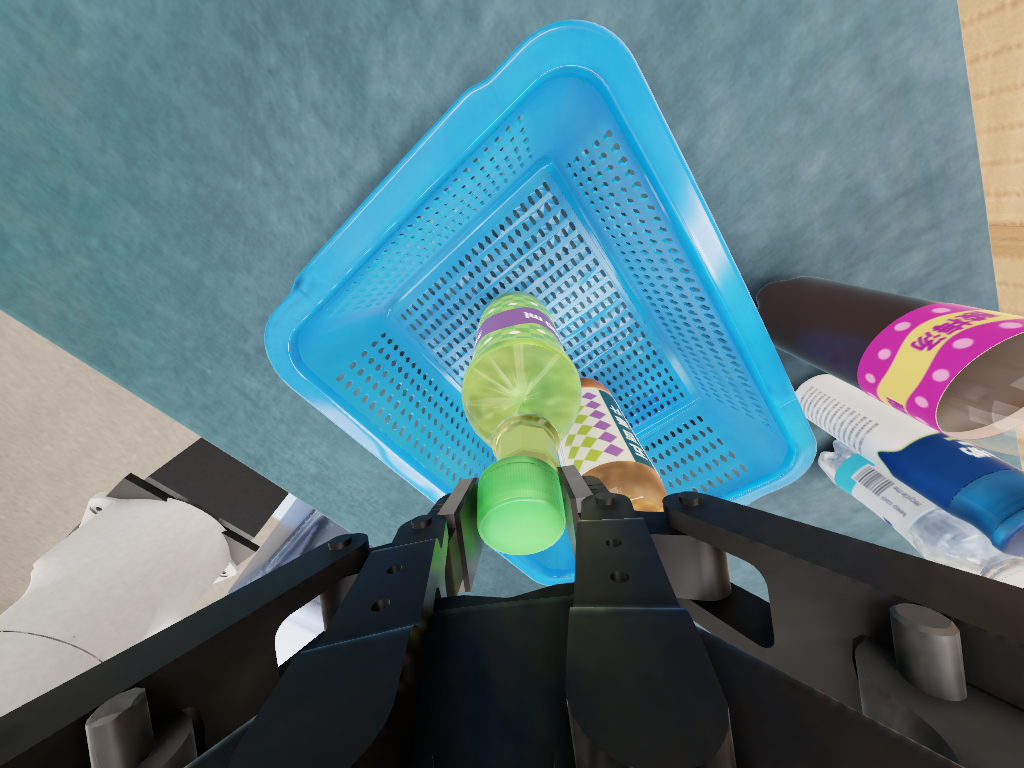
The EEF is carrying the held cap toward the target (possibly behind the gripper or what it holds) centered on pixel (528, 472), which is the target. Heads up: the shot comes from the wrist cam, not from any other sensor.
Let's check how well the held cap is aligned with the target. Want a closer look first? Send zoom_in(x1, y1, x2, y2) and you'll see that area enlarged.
zoom_in(460, 400, 620, 560)
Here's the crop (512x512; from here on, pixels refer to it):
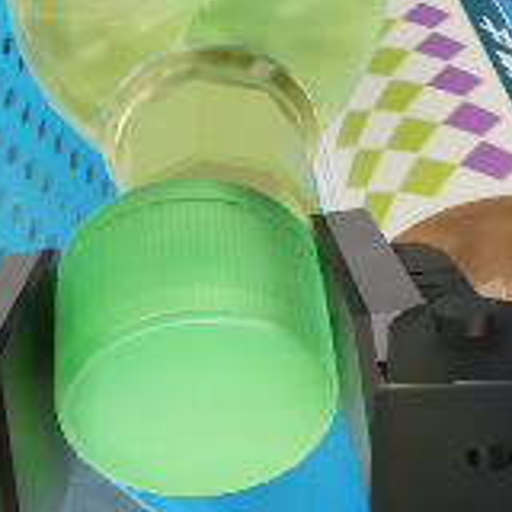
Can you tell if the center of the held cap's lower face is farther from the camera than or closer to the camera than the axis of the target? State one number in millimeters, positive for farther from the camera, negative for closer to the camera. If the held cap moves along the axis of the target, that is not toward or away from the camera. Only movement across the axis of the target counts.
0.7
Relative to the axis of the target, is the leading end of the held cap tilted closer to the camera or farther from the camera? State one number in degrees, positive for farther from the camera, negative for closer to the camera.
-1
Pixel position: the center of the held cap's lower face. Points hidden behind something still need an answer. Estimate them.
(189, 278)
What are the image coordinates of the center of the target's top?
(217, 232)
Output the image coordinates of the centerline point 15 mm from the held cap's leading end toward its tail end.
(195, 385)
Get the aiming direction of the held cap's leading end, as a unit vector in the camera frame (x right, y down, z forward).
[-0.03, -0.47, 0.88]
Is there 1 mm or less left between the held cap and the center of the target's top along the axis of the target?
no
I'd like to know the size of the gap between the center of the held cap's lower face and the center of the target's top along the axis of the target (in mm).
6.6 mm
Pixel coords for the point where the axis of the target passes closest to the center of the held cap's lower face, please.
(221, 271)
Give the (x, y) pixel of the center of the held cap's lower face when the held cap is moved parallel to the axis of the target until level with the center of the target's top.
(187, 238)
